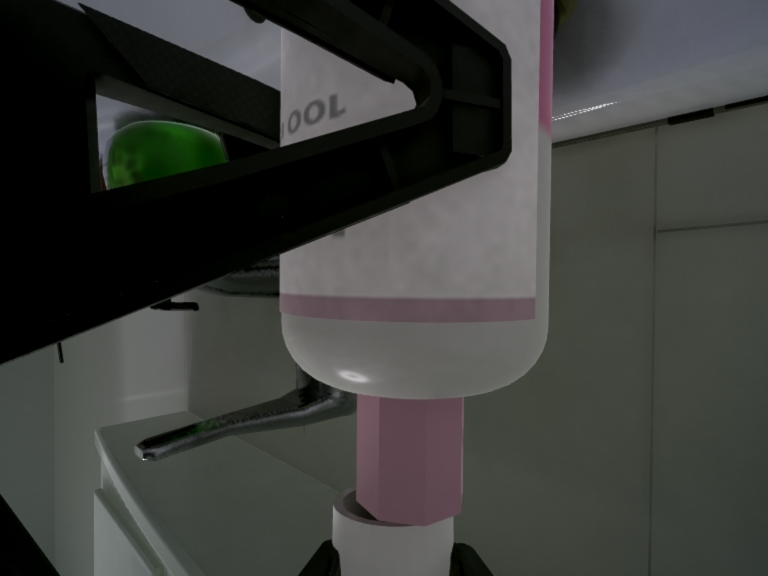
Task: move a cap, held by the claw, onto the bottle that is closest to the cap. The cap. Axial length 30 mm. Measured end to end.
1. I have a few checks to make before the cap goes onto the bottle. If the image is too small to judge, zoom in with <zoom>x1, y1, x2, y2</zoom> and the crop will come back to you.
<zoom>290, 386, 480, 576</zoom>
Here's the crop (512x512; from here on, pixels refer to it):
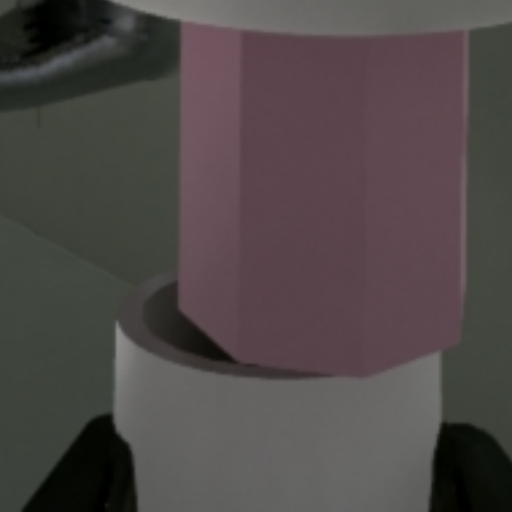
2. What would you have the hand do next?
Tilt the cap's tail end 7° further from the camera, pivoting on its leading end. Move the cap 3.3 mm to the right and 11.7 mm nearer to the camera. Then slide it straight on.
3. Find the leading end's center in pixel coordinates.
(277, 310)
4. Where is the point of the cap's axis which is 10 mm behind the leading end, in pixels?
(276, 454)
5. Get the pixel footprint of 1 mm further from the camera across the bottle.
7.7
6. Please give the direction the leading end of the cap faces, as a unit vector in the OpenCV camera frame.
[0.01, -0.99, 0.11]
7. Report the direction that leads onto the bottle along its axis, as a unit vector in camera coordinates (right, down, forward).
[0.01, -1.00, -0.02]
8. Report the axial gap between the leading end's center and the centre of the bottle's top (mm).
6.7
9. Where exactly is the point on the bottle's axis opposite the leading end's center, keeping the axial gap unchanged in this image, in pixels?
(325, 403)
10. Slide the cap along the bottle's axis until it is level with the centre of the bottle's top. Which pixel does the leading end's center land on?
(278, 220)
